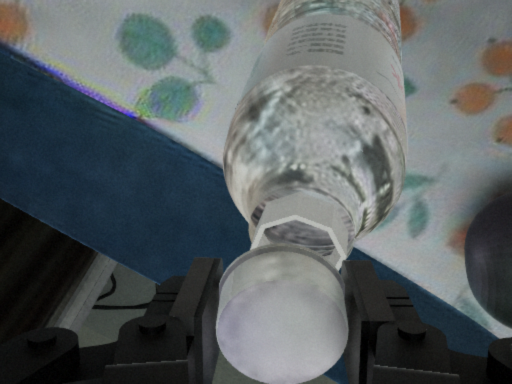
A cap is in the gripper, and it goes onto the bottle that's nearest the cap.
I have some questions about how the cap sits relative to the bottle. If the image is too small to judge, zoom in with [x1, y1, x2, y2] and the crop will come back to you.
[140, 124, 400, 384]
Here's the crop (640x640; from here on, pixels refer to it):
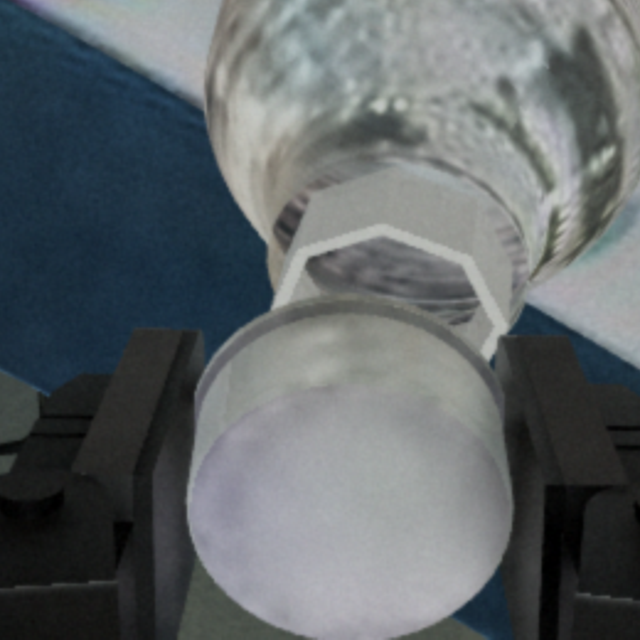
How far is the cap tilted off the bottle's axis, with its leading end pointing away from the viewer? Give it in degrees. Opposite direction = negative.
9
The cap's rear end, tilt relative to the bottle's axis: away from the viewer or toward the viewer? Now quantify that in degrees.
9 degrees toward
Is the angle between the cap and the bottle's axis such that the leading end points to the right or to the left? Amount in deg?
6 degrees left
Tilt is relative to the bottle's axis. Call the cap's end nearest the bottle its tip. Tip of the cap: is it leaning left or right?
Left.
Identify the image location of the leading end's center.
(349,430)
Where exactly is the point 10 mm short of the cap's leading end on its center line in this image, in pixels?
(348,493)
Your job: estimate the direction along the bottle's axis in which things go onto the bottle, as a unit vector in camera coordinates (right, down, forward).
[0.17, -0.55, 0.82]
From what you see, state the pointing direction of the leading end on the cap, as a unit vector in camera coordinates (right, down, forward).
[0.04, -0.42, 0.90]
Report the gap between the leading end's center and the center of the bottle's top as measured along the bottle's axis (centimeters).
1.74
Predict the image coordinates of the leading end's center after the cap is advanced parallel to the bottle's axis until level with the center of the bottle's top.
(370,319)
